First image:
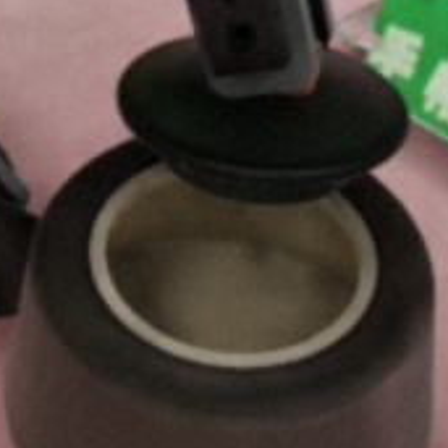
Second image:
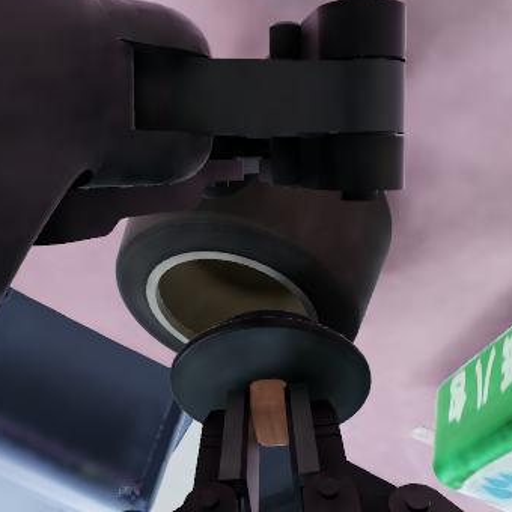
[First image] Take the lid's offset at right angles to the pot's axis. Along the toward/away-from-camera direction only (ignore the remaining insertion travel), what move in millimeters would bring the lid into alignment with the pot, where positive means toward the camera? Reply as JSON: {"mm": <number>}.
{"mm": 16.7}

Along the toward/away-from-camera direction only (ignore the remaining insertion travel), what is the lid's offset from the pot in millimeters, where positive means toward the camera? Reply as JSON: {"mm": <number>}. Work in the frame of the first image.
{"mm": -16.7}

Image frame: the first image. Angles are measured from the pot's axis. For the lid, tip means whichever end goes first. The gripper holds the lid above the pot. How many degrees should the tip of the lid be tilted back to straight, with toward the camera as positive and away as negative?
-12.8°

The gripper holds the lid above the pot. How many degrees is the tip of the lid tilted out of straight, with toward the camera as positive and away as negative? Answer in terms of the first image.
+12.8°

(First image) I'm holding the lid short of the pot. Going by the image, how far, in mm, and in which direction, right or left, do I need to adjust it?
2.4 mm, left
